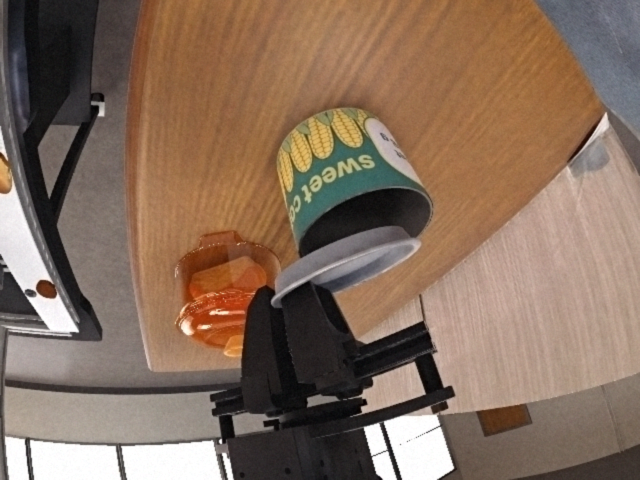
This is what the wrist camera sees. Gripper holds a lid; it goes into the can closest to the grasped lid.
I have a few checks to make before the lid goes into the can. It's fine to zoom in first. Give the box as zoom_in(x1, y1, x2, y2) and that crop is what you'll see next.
zoom_in(160, 90, 540, 470)
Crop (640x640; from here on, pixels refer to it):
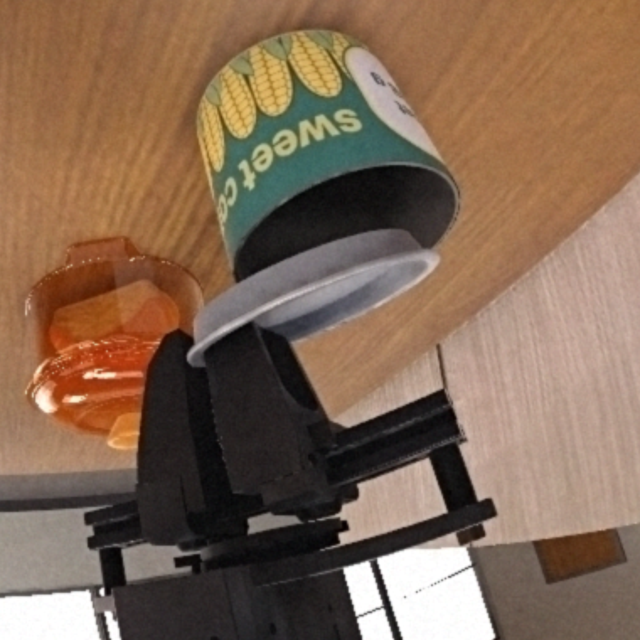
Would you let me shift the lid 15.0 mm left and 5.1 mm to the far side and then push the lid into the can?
No. That move goes the wrong way. Swing the lid's rear end 3° left and 15° to the near side, pivoting on its leading end. Shift the lid 15.0 mm right and 5.1 mm to the far side. Then slide it straight in.
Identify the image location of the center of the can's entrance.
[350, 243]
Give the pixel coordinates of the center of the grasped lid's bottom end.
[304, 286]
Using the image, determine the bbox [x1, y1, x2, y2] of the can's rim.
[236, 162, 454, 303]
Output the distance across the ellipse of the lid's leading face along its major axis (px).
238
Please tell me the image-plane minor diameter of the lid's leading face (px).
53
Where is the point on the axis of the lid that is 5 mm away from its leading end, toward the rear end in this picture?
[311, 304]
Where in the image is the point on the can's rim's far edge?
[363, 291]
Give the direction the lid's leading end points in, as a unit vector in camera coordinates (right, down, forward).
[-0.36, -0.88, 0.30]
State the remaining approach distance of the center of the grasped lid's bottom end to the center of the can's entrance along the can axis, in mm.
9.7 mm
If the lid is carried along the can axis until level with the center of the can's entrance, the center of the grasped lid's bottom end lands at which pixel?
[293, 254]
